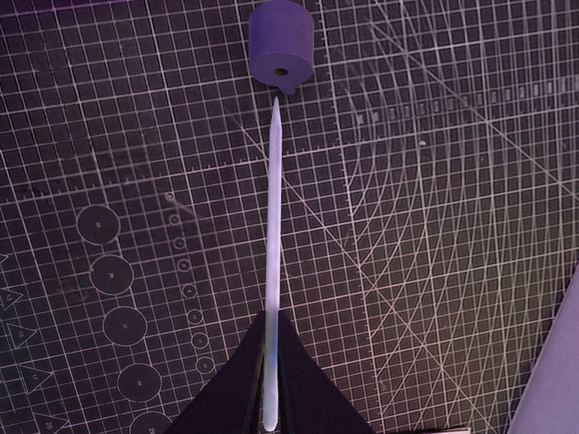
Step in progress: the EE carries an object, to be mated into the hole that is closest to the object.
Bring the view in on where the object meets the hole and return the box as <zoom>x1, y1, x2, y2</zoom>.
<zoom>220, 20, 340, 140</zoom>
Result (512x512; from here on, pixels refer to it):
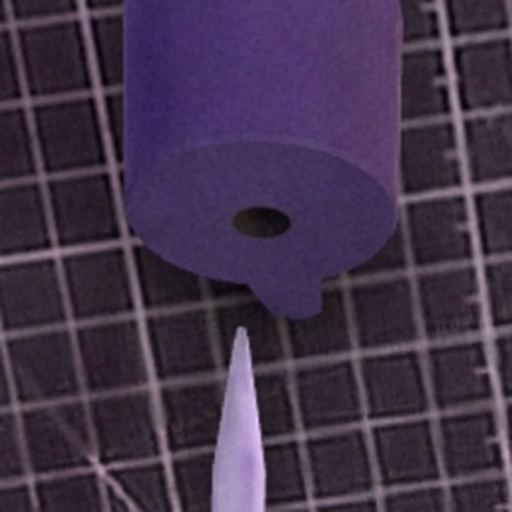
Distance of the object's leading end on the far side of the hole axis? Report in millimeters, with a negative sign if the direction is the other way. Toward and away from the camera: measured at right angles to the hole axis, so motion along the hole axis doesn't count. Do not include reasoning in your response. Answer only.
4.1
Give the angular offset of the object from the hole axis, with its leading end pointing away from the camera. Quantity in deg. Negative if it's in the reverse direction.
14
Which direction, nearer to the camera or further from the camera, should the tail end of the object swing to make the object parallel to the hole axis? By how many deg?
14 degrees further
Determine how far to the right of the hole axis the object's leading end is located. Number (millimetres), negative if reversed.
-2.4
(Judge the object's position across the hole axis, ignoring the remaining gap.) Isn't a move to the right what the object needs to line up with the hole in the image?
Yes
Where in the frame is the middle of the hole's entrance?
[262, 222]
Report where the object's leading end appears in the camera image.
[241, 329]
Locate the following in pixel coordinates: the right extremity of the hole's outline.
[291, 223]
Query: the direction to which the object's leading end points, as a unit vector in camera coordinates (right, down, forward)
[0.01, -0.99, 0.15]
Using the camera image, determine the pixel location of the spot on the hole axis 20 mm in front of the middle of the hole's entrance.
[260, 399]
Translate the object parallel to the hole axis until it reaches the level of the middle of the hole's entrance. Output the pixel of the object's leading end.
[242, 239]
